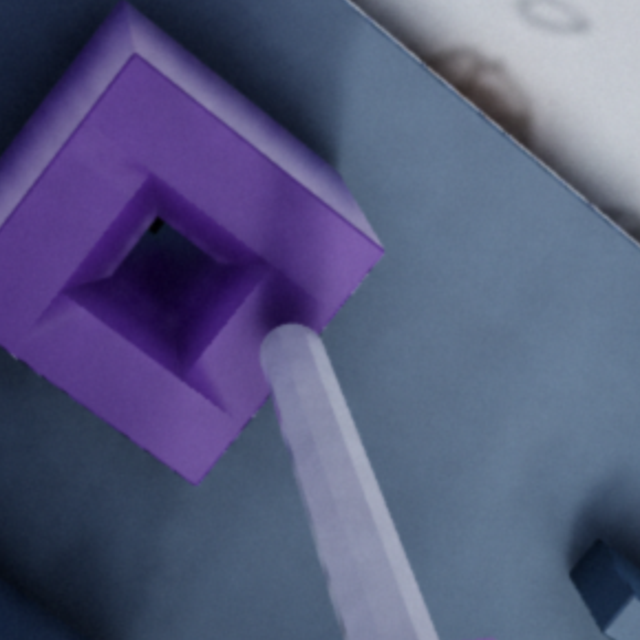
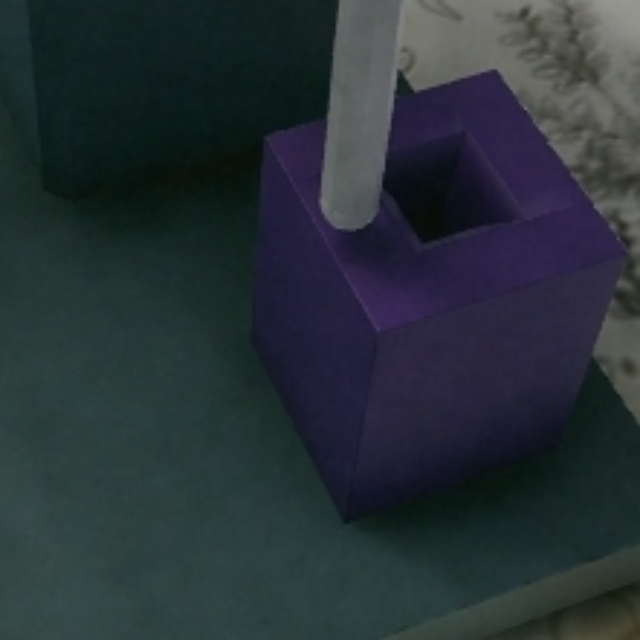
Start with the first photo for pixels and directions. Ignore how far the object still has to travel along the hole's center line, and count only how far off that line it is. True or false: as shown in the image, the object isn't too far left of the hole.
True

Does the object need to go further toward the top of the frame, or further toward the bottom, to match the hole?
Further toward the top

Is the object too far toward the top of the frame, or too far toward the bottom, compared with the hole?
Too far toward the bottom
